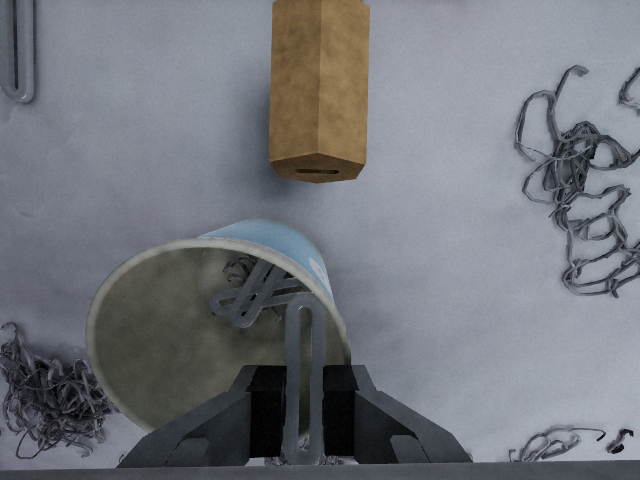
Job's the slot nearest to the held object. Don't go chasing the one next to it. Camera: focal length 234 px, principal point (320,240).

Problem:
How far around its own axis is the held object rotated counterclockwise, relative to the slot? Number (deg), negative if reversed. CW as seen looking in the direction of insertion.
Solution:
+10
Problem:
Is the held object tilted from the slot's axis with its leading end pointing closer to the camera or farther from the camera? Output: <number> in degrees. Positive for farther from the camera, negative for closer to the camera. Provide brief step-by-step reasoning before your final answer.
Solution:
If it were straight, the held object would be seen about 102° from end-on
It's seen about 102° from end-on
Its rear end leans 102 - 102 = 0°
Final answer: 0
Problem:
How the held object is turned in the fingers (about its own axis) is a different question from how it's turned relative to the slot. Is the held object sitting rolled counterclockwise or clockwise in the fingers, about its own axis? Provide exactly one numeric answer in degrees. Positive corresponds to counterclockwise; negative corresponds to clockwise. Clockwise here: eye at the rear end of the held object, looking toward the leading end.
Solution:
+11
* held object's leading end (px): (306,291)
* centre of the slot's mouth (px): (317,171)
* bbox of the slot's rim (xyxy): [295, 168, 338, 173]
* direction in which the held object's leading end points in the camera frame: [0.02, -1.00, 0.02]
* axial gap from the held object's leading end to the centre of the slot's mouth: 41.7 mm
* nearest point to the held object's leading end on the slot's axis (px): (314,292)
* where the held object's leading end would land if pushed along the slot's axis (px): (309,171)
